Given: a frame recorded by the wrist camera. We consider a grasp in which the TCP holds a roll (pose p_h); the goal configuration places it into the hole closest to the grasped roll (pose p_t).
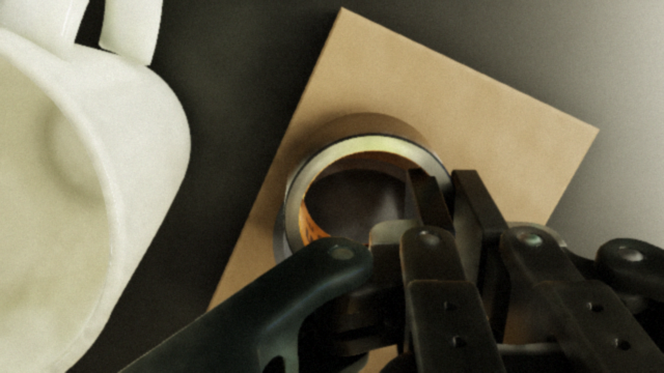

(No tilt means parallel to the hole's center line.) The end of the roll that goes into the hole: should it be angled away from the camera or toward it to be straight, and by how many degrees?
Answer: Away from the camera, 5.2°
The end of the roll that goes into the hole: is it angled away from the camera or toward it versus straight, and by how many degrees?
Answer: Toward the camera, 5.2°
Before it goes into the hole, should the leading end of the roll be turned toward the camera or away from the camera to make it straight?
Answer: away
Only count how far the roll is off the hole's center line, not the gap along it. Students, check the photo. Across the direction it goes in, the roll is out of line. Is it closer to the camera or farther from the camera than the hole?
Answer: Closer
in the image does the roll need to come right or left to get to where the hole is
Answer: left
